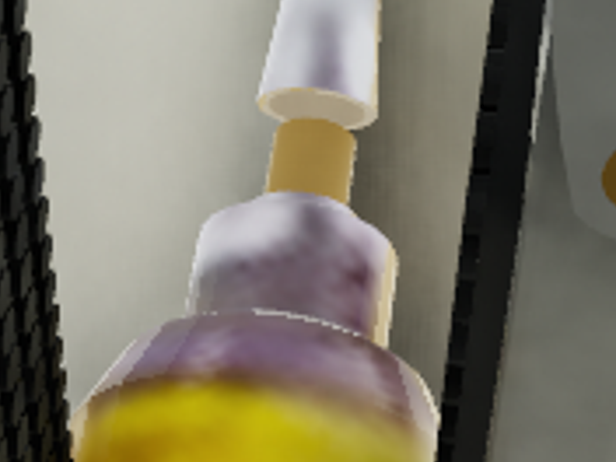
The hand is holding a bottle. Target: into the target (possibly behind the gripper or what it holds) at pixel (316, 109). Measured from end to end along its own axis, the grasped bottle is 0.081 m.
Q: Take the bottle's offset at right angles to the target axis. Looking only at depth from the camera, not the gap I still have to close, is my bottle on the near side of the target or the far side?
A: It's on the far side.

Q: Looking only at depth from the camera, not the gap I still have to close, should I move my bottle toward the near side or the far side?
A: Toward the near side.

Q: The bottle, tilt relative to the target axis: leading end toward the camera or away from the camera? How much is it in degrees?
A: away, 13.7°

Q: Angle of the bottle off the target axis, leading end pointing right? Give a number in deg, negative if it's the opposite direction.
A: +1.0

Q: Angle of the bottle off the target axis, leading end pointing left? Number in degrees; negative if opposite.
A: -1.0
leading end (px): [315, 140]
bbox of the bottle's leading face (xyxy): [274, 117, 355, 162]
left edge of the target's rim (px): [267, 102]
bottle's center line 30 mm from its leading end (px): [267, 442]
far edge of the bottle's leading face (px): [311, 161]
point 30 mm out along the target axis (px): [271, 441]
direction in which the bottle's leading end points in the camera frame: [0.13, -0.84, 0.53]
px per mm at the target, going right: 11.3
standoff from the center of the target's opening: 2 mm
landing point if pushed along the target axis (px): [317, 123]
